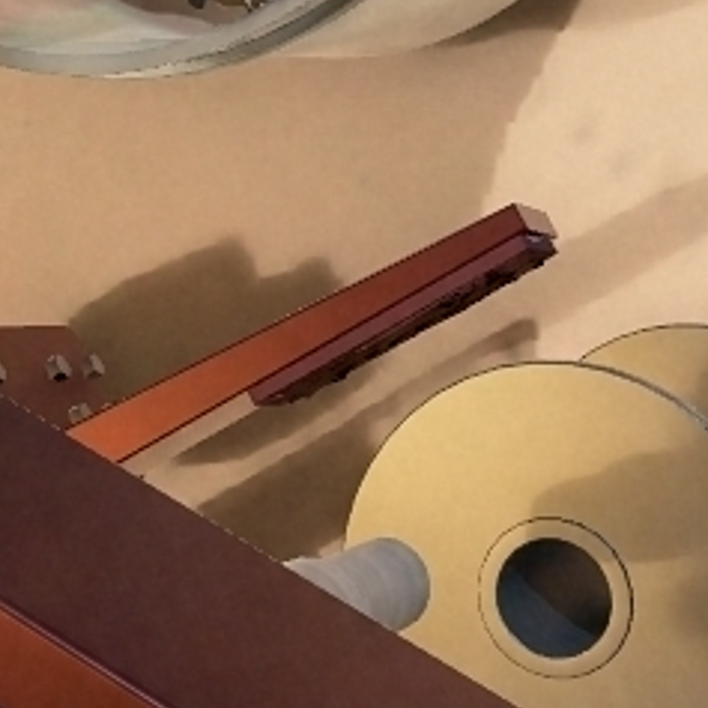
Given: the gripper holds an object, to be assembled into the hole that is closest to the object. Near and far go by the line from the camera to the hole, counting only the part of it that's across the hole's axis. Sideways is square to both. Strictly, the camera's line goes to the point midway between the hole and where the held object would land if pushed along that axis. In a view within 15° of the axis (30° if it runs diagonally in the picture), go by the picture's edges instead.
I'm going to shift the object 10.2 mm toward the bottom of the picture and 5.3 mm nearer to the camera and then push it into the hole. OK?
Yes. It's already straight, so go ahead.
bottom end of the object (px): (391, 582)
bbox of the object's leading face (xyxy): [349, 536, 434, 628]
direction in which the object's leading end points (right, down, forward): [0.44, -0.03, 0.90]
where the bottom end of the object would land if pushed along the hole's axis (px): (473, 541)
